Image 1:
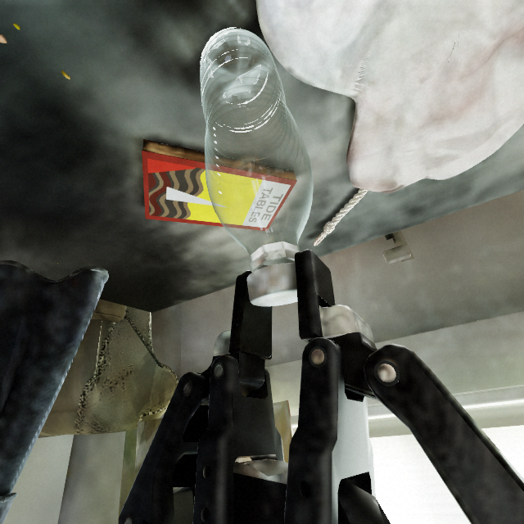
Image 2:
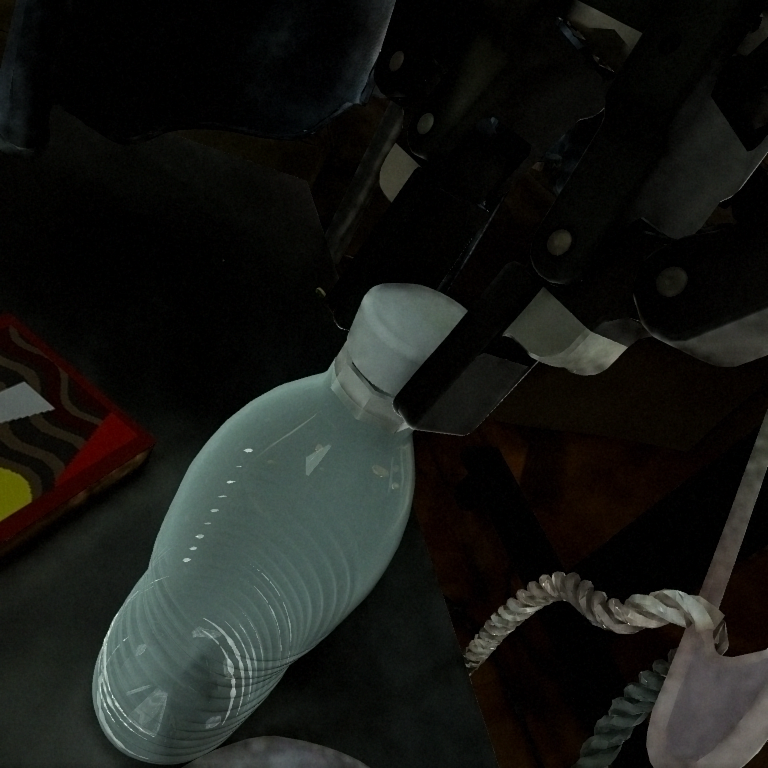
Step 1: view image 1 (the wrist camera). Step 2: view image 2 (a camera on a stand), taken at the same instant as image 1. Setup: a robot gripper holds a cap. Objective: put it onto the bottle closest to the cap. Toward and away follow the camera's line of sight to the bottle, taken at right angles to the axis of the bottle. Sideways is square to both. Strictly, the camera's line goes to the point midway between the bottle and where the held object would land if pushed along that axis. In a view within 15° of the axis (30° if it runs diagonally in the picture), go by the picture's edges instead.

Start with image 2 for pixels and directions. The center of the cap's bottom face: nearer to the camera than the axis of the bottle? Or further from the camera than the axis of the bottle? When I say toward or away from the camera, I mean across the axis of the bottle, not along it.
Further
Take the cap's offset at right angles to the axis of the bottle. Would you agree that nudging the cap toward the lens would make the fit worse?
No
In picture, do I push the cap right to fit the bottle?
No
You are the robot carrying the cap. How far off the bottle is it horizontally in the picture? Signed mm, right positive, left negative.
+2 mm
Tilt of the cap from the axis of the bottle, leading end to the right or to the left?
Right
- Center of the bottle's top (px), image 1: (277, 269)
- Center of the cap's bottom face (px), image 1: (277, 274)
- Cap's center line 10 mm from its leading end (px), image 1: (281, 295)
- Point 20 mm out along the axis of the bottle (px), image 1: (285, 309)
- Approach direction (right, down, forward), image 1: [-0.14, -0.87, 0.47]
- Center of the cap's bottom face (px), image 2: (408, 360)
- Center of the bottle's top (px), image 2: (393, 367)
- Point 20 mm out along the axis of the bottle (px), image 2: (438, 302)
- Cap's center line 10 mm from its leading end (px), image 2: (425, 326)
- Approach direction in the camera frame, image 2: [-0.46, 0.67, 0.58]
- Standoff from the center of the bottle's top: 3 mm
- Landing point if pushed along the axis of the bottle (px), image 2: (400, 370)
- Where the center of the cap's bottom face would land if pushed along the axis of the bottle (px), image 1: (276, 268)
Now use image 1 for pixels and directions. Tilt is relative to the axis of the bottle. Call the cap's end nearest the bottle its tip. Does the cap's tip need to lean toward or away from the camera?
It needs to lean away from the camera.
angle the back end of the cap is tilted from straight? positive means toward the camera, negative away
-7°
